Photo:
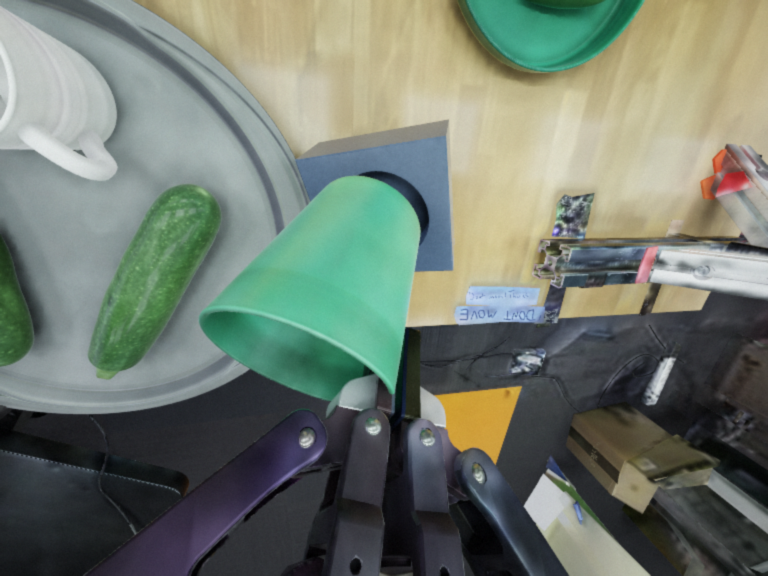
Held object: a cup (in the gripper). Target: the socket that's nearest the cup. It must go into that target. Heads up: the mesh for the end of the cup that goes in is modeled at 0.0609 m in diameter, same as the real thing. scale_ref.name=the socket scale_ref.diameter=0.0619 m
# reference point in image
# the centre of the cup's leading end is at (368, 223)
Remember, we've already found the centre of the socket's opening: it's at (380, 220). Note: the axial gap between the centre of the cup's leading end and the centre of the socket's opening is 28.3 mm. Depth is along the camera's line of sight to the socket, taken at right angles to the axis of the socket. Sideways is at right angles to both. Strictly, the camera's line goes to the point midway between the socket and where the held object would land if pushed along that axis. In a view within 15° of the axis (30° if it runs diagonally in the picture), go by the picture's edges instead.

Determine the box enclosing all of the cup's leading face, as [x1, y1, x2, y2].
[319, 174, 420, 260]
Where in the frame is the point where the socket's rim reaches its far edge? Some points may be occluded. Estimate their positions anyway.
(363, 254)
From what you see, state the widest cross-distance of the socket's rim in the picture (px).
98 px
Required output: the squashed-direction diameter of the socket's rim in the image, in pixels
85 px
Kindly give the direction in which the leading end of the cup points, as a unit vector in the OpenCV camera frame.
[0.28, -0.76, 0.58]
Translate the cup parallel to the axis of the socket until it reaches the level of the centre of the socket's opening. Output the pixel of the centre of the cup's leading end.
(380, 201)
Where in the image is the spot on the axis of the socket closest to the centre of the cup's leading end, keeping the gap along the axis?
(369, 243)
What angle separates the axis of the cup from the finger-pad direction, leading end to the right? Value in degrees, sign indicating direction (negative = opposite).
+8
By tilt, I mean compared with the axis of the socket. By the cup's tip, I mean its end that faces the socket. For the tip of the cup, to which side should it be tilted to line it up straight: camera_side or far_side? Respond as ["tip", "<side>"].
["tip", "far_side"]
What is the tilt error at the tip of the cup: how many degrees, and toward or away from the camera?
12° toward the camera
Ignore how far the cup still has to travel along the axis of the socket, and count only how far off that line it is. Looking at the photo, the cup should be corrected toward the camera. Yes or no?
No
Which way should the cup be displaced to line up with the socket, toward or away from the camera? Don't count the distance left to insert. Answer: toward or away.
away
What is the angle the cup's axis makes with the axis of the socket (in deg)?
12°
